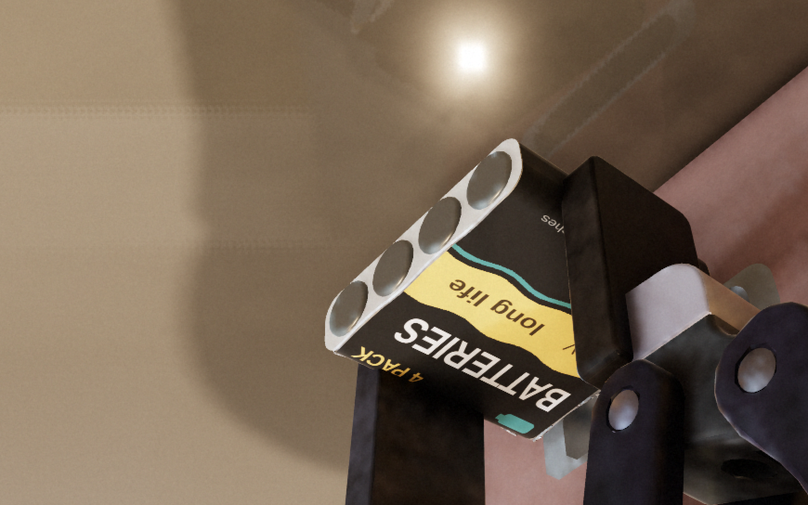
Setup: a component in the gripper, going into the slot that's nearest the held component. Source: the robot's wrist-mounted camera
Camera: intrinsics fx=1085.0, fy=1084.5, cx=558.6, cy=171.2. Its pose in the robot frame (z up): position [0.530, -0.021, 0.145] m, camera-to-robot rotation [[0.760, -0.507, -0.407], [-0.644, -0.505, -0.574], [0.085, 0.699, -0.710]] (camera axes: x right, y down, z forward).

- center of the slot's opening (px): (651,375)
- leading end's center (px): (614,354)
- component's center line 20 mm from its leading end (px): (527,307)
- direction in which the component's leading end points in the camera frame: [0.71, 0.46, 0.53]
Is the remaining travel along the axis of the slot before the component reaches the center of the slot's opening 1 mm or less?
no
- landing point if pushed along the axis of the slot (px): (653,373)
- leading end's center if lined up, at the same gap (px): (612,356)
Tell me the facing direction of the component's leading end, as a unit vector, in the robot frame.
[0.09, -1.00, 0.00]
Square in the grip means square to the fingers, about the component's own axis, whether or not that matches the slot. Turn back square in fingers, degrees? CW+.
+2°
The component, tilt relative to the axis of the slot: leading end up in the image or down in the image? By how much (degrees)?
2° down
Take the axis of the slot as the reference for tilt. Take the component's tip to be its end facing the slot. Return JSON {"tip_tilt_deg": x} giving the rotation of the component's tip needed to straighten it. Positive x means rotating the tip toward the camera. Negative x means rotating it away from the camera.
{"tip_tilt_deg": 2}
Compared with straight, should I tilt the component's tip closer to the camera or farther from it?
Closer to the camera.
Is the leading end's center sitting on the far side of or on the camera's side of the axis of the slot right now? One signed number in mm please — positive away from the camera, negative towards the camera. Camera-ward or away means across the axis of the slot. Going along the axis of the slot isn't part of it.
0
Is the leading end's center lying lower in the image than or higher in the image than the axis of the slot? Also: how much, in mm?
0 mm
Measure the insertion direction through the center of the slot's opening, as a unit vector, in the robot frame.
[0.14, -0.99, 0.00]
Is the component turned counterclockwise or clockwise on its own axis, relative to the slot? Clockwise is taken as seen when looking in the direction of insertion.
counterclockwise
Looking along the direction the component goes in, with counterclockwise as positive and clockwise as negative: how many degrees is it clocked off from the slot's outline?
4°
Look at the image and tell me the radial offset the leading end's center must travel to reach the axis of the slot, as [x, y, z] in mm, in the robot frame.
[-0.4, -0.1, 0.2]
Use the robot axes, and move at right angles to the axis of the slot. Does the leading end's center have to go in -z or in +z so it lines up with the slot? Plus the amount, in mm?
0 mm
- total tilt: 3°
